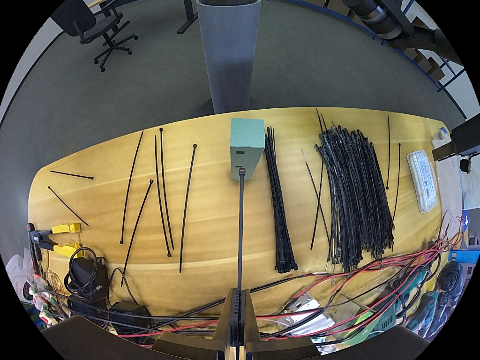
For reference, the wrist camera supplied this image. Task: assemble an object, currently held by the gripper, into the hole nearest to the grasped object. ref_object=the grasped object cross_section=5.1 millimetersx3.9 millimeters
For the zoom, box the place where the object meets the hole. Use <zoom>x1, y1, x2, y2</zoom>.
<zoom>190, 140, 290, 240</zoom>
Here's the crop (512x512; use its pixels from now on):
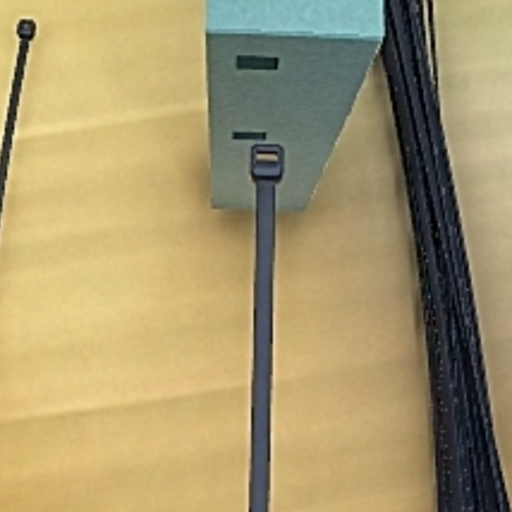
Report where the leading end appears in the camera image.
[266, 147]
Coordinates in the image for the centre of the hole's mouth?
[257, 63]
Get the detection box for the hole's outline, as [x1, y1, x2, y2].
[235, 55, 280, 70]
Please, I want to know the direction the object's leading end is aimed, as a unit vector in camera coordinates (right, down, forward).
[0.02, -0.95, 0.32]
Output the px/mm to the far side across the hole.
2.3
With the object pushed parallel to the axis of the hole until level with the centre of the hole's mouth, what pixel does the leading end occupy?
[269, 55]
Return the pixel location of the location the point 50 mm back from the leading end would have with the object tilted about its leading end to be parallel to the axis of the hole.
[258, 479]
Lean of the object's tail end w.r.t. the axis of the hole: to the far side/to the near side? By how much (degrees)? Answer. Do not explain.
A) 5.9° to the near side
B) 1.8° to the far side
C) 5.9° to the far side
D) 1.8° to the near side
A
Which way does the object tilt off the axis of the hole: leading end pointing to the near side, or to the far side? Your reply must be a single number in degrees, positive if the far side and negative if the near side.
5.9
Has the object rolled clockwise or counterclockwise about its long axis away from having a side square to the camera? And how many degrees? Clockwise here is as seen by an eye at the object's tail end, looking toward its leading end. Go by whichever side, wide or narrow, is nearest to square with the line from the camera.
Unclear from this view: probably between 16.0° clockwise and 19.0° counterclockwise. A closer look or another angle would help.
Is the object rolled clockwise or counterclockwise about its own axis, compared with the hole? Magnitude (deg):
Unclear from this view: probably between 9.0° clockwise and 25.0° counterclockwise. A closer look or another angle would help.
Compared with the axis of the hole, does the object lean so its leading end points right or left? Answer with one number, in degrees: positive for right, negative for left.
-0.2
